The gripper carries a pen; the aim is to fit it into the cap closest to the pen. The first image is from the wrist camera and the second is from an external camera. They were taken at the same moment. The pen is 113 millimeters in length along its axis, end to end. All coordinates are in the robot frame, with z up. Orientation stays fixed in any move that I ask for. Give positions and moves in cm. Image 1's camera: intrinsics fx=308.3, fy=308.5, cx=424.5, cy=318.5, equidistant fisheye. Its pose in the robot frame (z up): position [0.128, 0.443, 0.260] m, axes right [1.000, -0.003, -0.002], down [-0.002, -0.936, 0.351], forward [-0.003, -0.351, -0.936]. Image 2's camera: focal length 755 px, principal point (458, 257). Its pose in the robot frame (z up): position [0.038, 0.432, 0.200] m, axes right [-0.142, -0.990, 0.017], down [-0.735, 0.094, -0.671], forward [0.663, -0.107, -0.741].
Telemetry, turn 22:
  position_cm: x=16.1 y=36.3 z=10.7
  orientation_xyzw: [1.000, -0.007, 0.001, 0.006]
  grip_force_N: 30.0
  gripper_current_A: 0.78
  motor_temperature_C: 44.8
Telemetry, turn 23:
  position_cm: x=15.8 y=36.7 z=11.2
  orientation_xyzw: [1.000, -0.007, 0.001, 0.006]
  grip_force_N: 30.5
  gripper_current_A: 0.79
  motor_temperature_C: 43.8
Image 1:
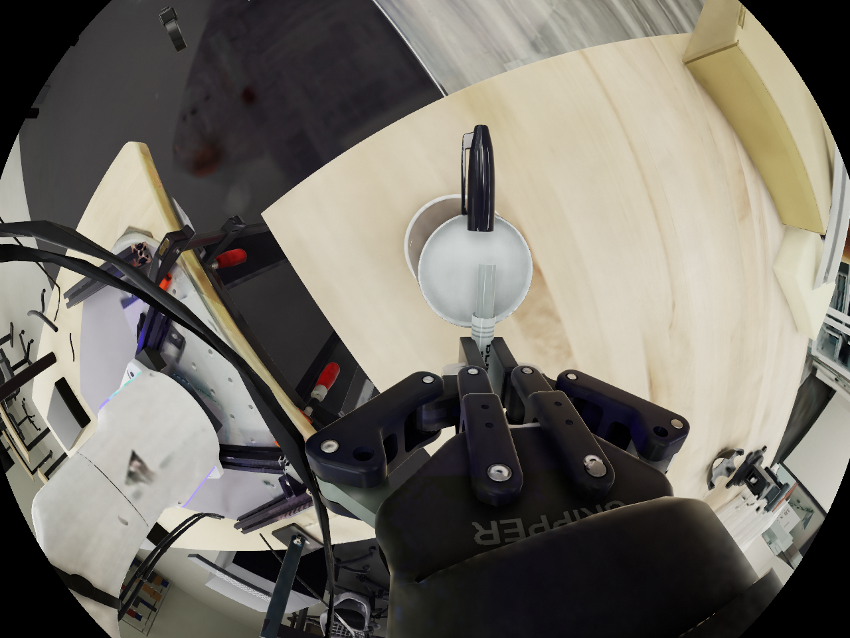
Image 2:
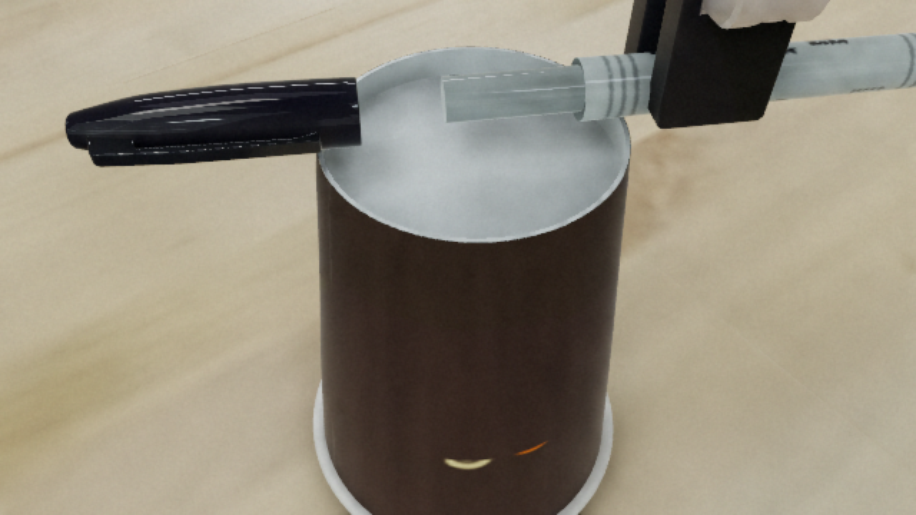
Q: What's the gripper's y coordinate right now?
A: 36.7
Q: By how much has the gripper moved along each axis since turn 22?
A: x=-0.3 y=0.4 z=0.5
